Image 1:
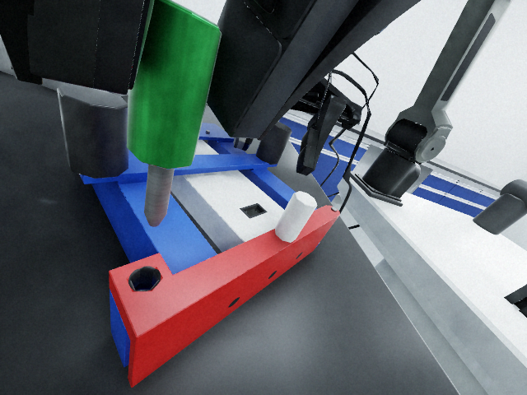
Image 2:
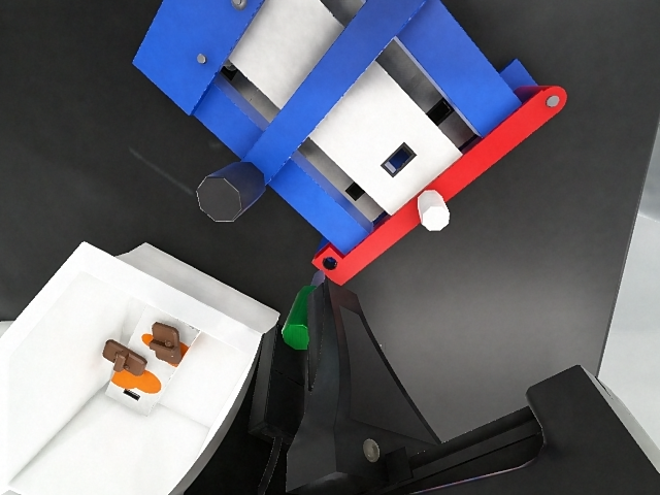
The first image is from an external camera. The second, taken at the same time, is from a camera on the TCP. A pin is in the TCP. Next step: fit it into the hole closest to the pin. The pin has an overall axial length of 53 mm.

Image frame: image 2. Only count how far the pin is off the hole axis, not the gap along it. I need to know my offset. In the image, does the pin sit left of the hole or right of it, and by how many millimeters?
Left of it, 3 mm
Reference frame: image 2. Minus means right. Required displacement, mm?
-3 mm
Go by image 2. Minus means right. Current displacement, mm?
3 mm
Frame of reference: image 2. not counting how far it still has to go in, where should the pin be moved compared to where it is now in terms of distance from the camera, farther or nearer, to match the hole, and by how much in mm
farther, 5 mm
